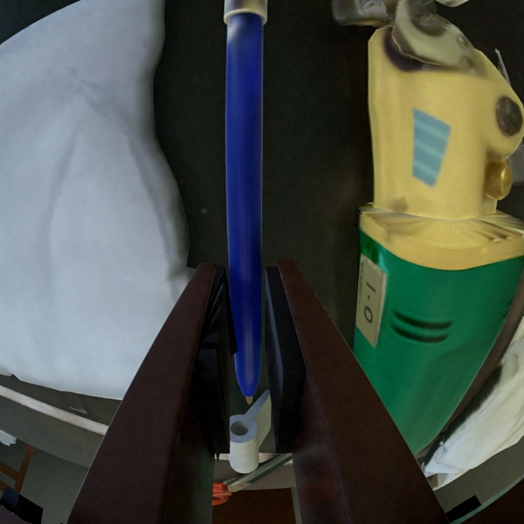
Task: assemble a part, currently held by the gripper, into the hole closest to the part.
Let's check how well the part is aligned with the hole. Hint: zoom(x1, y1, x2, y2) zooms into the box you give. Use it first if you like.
zoom(200, 360, 340, 500)
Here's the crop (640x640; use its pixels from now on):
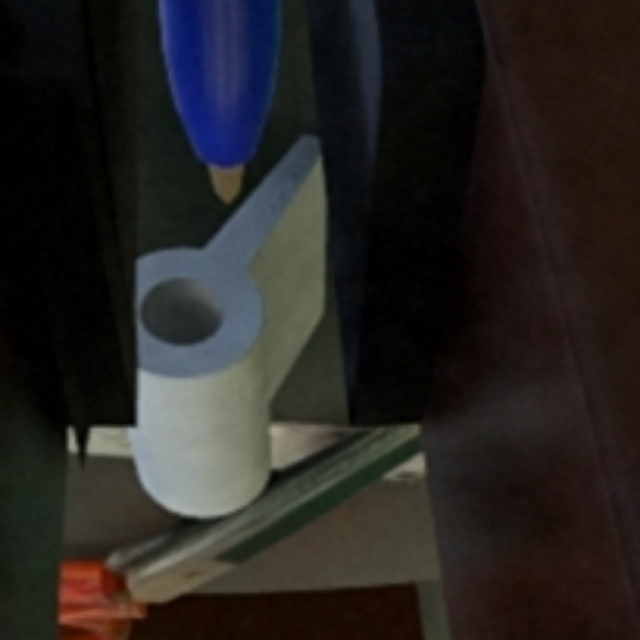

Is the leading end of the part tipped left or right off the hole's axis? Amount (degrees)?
1° left

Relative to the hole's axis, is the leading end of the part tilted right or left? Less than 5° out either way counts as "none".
none

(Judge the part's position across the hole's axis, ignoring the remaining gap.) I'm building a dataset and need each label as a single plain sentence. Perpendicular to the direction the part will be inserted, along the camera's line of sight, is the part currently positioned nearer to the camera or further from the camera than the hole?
It is positioned nearer to the camera.

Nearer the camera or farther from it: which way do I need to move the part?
Farther from it.

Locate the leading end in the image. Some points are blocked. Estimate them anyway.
(228, 203)

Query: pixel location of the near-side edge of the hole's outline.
(185, 346)

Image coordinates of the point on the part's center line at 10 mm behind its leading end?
(224, 127)

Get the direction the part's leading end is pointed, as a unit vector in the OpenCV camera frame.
[0.00, 0.93, 0.38]

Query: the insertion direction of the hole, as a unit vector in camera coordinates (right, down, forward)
[0.01, 0.93, 0.38]

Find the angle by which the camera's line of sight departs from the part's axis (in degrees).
36

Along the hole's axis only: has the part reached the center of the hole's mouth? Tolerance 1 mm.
no

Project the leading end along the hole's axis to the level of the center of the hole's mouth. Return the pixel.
(240, 377)

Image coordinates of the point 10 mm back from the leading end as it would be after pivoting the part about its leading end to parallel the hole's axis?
(222, 127)
